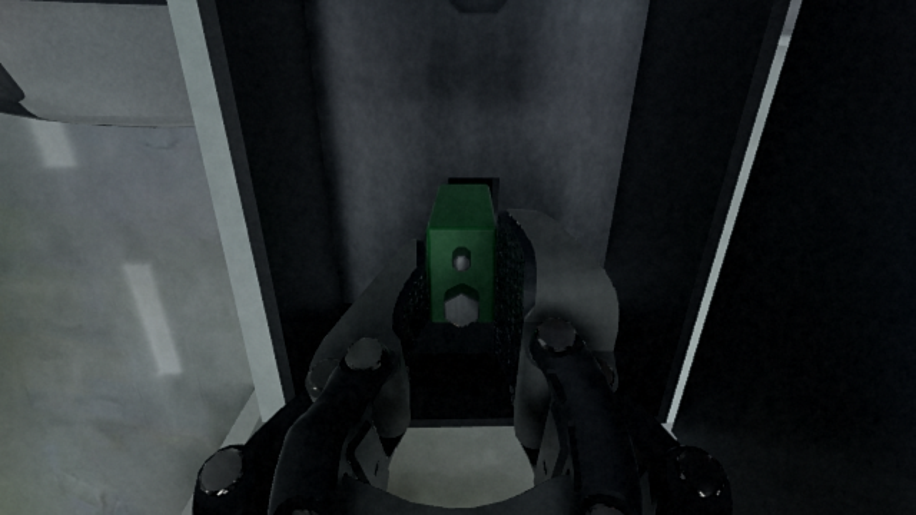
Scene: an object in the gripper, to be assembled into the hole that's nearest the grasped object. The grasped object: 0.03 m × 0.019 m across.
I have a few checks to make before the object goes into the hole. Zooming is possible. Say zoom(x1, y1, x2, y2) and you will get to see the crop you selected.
zoom(350, 90, 560, 300)
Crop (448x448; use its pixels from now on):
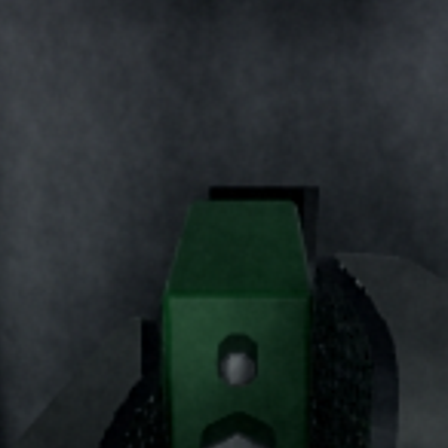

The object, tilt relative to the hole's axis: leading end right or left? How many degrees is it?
right, 3°

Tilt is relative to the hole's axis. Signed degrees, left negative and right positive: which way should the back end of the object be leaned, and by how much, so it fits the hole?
+3°

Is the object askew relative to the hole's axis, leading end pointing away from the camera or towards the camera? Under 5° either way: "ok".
ok

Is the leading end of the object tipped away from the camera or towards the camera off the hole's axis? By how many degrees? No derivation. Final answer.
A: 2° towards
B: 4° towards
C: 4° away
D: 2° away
D
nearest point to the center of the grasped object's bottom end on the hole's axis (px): [267, 293]

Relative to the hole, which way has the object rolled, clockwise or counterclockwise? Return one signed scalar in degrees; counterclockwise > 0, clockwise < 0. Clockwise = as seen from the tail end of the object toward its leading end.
1

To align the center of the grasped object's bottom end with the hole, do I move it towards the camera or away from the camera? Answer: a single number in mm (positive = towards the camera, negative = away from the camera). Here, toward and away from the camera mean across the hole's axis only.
-3

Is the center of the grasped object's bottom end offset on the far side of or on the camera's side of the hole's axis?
camera's side
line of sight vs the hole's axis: 19°
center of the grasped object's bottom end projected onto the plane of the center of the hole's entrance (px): [239, 253]
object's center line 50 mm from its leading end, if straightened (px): [258, 409]
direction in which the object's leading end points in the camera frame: [0.02, -0.40, 0.92]
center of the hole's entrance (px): [262, 266]
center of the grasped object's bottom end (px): [242, 280]
